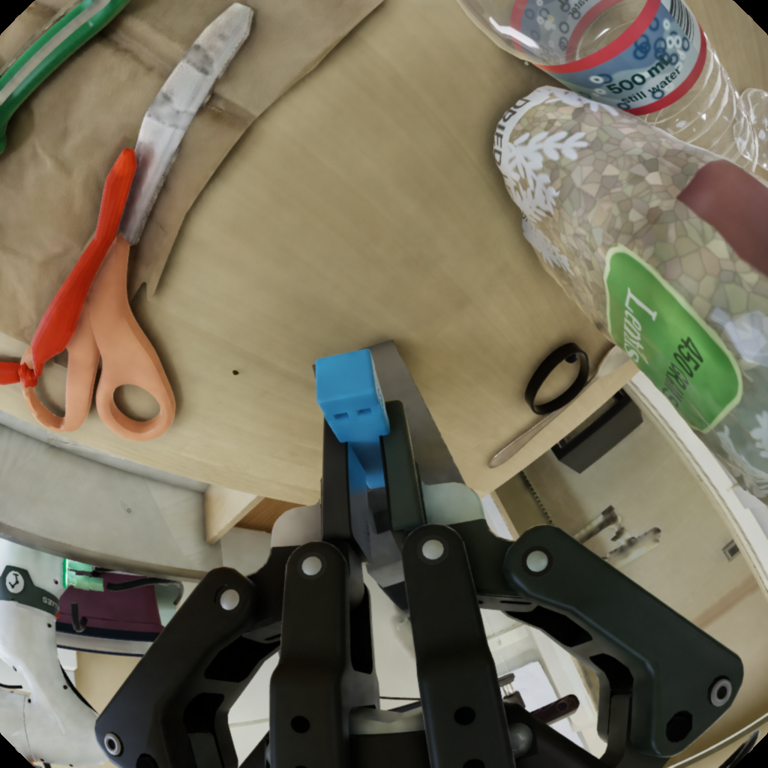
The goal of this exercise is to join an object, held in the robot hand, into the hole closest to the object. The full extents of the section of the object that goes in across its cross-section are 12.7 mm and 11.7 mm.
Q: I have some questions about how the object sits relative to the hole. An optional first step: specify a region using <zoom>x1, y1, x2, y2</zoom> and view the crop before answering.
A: <zoom>260, 380, 480, 600</zoom>
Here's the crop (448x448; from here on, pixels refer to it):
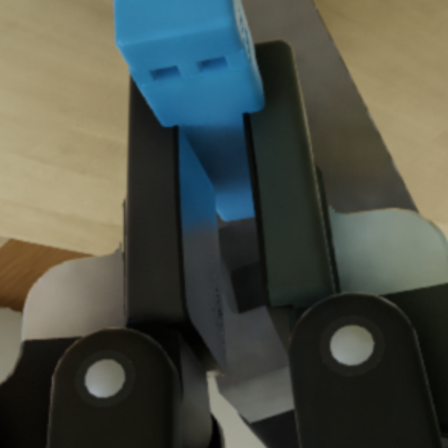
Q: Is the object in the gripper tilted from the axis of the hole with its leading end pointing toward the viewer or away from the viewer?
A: Away
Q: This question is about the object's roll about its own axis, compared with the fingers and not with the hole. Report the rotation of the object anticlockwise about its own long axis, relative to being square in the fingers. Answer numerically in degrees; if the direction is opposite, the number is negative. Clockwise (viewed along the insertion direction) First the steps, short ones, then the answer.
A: Across its leading end, its midline runs from (219,193) to (291,180)
Square in the fingers, that would run from (219,192) to (292,180)
So it's rolled about 1° anticlockwise
Answer: 1
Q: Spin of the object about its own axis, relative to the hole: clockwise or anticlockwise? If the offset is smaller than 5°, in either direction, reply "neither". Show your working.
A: Across its leading end, its midline runs from (219,193) to (291,180)
Matched to the hole, that would run from (220,199) to (290,174)
So it's rolled about 10° clockwise
Answer: Clockwise
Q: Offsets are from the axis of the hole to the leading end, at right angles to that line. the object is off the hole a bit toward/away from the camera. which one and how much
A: away, 11.7 mm
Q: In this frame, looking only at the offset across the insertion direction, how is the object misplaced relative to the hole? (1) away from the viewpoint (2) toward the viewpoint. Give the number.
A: 1
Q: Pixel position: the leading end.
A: (255,186)
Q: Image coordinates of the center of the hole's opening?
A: (266,257)
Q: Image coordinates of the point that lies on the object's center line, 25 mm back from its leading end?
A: (231,130)
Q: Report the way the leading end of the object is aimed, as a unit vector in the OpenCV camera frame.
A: [0.14, 0.53, 0.84]
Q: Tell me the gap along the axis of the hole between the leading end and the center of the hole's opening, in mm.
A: 3.3 mm
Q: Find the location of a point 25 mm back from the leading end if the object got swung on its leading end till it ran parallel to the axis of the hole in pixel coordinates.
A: (230,106)
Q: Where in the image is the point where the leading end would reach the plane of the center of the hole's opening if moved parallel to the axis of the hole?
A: (258,195)
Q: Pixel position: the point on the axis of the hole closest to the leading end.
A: (264,250)
